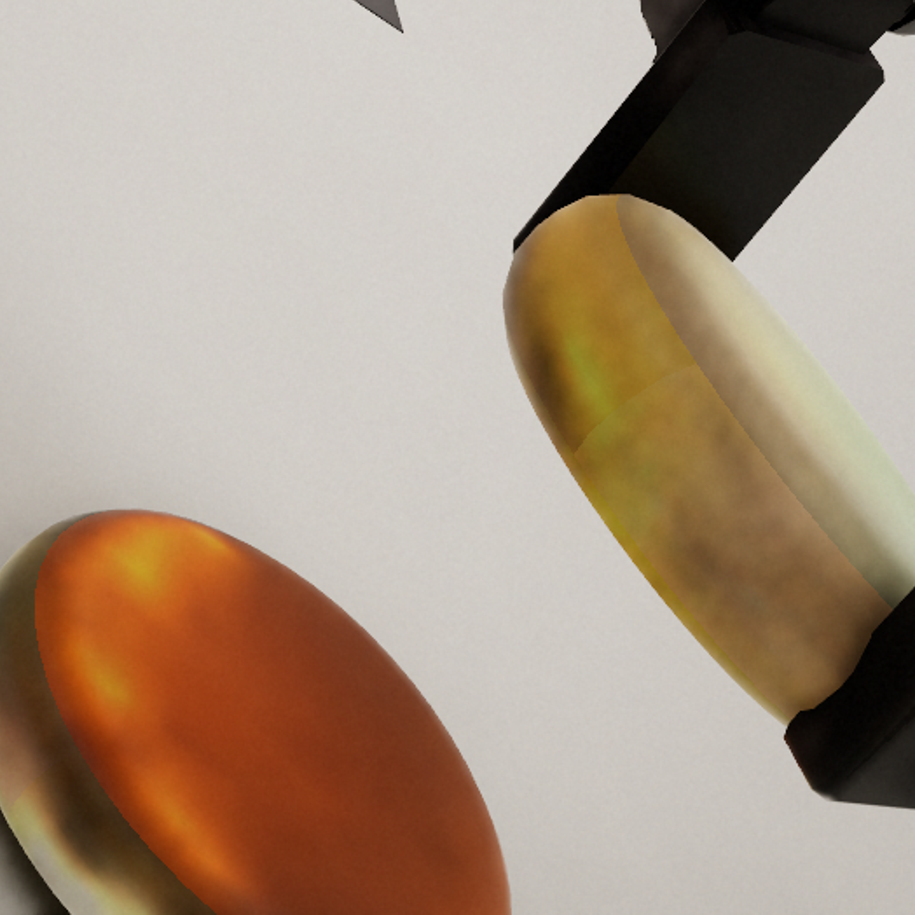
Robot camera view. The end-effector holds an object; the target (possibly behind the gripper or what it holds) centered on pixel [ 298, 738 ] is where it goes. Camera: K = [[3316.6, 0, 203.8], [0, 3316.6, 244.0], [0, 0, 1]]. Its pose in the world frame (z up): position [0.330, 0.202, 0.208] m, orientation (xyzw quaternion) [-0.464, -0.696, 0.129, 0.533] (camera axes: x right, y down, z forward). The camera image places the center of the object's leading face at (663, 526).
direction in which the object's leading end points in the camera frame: [-0.76, 0.60, 0.25]
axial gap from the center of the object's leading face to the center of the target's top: 38.0 mm
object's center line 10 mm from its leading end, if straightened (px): (733, 460)
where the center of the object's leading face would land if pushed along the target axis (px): (411, 764)
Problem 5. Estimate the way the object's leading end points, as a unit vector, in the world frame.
[0.09, -0.19, -0.98]
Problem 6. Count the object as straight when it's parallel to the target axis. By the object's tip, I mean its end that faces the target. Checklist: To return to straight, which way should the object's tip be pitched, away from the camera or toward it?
The tip should be pitched 10° away from the camera.
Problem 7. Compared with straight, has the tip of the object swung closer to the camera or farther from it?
closer
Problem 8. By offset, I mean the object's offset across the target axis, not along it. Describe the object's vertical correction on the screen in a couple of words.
Move it up
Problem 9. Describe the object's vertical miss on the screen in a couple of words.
Too far down
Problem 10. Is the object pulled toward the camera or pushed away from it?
pushed
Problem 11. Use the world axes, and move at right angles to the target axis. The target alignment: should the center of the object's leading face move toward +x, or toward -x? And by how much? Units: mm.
7.6 mm +x
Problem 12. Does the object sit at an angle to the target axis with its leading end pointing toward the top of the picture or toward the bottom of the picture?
up
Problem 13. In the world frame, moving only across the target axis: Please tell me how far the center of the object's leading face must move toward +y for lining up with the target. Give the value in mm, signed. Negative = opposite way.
-15.2
